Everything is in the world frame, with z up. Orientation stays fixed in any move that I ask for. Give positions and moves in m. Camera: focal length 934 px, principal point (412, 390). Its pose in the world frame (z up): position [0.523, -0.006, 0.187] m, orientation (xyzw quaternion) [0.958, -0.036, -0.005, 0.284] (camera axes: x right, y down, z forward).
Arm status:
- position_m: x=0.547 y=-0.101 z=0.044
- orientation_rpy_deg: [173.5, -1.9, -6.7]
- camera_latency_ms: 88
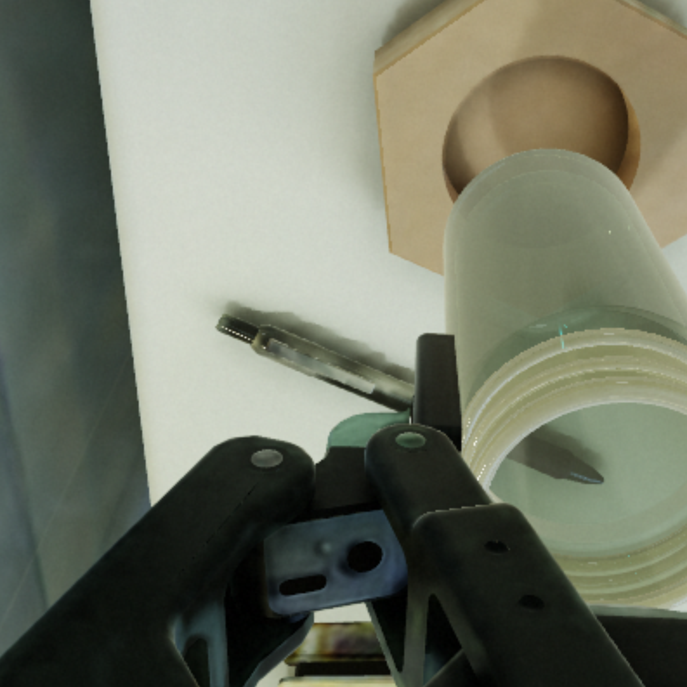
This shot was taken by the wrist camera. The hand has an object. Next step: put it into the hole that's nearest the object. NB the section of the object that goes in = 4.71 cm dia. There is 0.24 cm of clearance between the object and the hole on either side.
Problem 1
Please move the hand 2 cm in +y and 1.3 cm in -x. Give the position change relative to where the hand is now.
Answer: x=-0.013 y=0.020 z=0.000

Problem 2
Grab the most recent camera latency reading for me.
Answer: 88 ms

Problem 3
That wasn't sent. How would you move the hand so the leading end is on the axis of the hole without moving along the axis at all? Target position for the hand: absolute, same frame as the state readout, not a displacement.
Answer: x=0.551 y=-0.090 z=0.044
